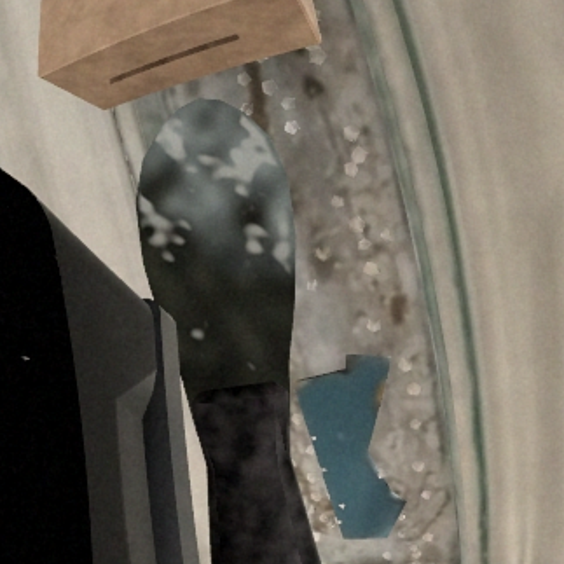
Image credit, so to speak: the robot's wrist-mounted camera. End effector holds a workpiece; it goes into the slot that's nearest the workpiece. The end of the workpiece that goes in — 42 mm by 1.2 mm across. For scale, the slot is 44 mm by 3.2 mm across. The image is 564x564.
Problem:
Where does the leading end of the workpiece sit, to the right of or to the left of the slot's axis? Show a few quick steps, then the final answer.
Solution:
Leading end at [199, 98], slot at [168, 59]
Gap along the axis ≈ 12.7 mm
Pushed straight in, it lands at [195, 61]
Its miss has a component of 27.1 px to the right
Scale that way ≈ 3.43 px/mm
Offset = 27.1 / 3.43 = 7.9 mm
=> right

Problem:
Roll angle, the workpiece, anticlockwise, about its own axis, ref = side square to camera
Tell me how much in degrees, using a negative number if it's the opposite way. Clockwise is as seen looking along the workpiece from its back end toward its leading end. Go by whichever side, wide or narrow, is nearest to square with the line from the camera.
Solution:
8

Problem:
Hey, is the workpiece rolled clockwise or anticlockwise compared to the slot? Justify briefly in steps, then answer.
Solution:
Across its leading end, its midline runs from [184, 101] to [215, 95]
Matched to the slot, that would run from [185, 103] to [213, 94]
So it's rolled about 15° clockwise
=> clockwise

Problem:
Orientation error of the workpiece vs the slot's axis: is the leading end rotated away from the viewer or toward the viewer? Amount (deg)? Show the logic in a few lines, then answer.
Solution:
If it were straight, the workpiece would be seen about 65° from end-on
It's seen about 61° from end-on
Its back end leans 65 - 61 = 4° toward the viewer, so its leading end points away from the viewer
=> away, 4°
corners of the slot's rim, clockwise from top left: [103, 81], [236, 33], [240, 38], [109, 84]
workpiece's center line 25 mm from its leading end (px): [208, 179]
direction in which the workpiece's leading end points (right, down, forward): [-0.14, -0.98, 0.14]
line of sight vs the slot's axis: 60°
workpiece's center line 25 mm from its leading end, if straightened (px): [209, 180]
